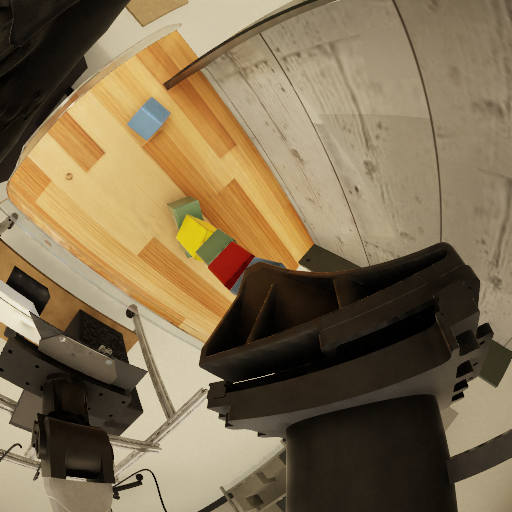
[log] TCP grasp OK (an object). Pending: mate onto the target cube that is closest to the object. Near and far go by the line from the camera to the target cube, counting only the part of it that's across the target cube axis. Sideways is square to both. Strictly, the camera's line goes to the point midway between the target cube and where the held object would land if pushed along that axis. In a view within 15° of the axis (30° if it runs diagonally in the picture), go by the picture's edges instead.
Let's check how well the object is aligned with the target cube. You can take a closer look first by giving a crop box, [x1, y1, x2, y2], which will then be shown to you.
[200, 230, 310, 340]
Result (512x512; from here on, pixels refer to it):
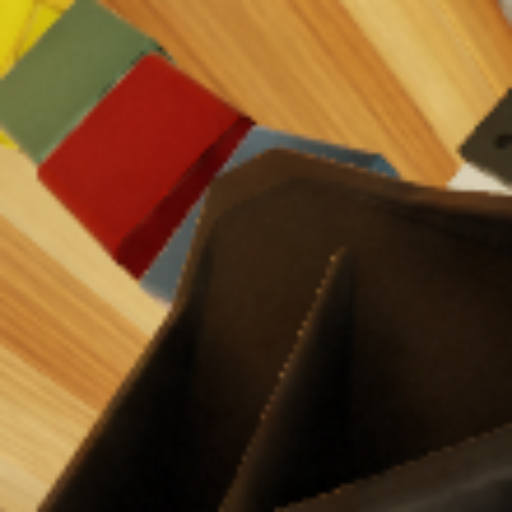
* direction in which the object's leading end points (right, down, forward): [-0.56, -0.13, 0.82]
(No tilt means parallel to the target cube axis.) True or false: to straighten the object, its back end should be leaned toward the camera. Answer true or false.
false
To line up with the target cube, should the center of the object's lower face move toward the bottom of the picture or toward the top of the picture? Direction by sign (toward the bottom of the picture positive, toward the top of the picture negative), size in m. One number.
0.000
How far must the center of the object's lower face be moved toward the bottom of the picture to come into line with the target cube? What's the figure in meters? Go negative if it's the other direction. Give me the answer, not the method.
0.000
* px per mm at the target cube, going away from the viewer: 4.8
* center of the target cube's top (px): [228, 235]
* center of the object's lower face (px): [255, 257]
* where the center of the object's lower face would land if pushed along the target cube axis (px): [229, 235]
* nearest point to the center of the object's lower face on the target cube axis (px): [254, 257]
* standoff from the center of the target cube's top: 0.007 m
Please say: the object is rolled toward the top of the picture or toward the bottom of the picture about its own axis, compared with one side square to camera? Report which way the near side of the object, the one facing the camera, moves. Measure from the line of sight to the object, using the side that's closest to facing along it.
up
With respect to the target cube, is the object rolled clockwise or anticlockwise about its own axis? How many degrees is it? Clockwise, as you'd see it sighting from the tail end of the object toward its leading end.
anticlockwise, 1°
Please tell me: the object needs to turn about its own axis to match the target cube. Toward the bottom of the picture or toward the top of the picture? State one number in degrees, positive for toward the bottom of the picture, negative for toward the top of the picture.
-1
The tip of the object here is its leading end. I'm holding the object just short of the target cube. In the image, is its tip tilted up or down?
Down
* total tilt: 14°
